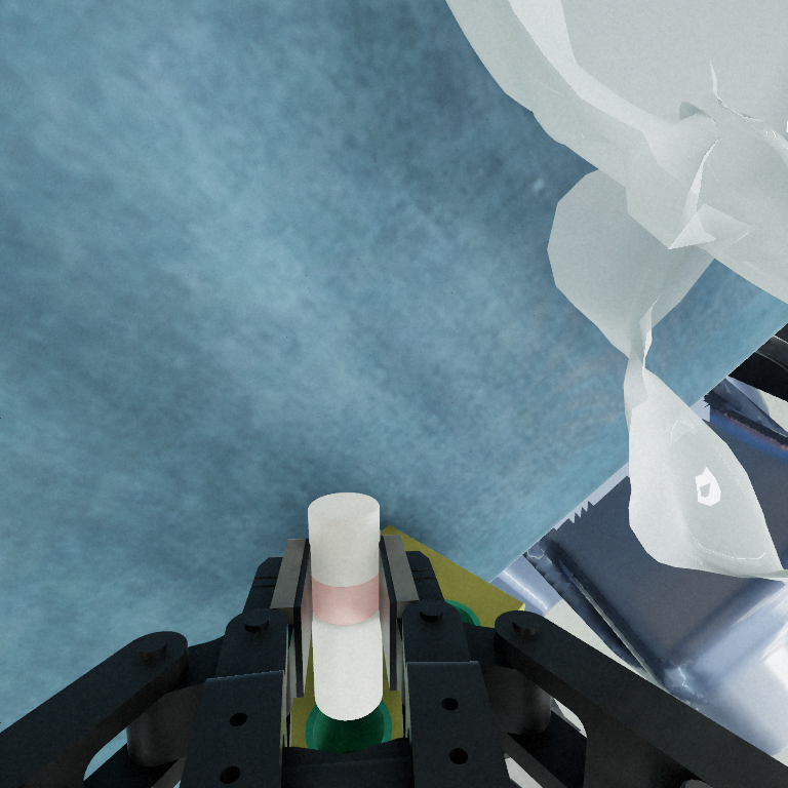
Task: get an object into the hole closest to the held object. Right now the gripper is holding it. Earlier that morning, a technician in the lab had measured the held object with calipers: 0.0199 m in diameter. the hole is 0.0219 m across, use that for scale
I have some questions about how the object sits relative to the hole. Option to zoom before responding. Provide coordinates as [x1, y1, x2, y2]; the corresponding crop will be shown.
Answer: [130, 448, 470, 788]
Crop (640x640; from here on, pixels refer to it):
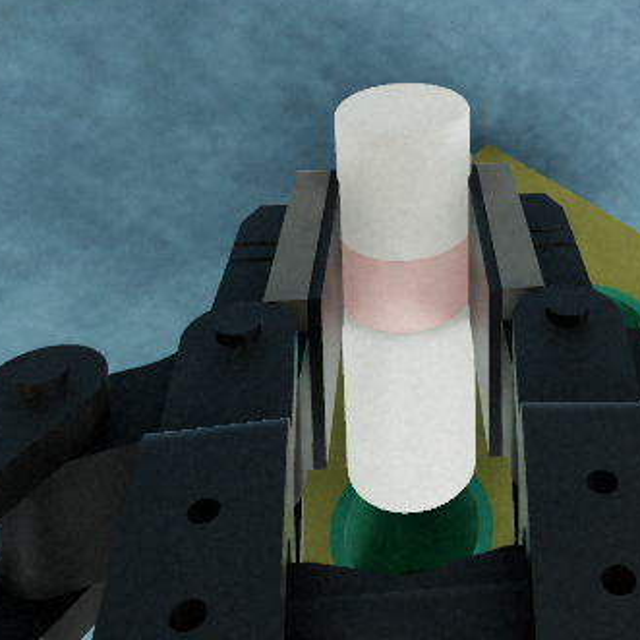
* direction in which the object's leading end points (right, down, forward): [0.01, 0.98, 0.19]
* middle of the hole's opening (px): (412, 524)
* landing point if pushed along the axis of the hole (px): (414, 523)
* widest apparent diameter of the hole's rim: 140 px
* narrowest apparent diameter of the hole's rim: 130 px
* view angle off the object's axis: 49°
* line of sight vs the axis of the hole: 33°
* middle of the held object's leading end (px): (412, 465)
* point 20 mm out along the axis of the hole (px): (408, 442)
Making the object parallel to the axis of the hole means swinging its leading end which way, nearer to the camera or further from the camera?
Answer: further
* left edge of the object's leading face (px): (348, 471)
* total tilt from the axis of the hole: 14°
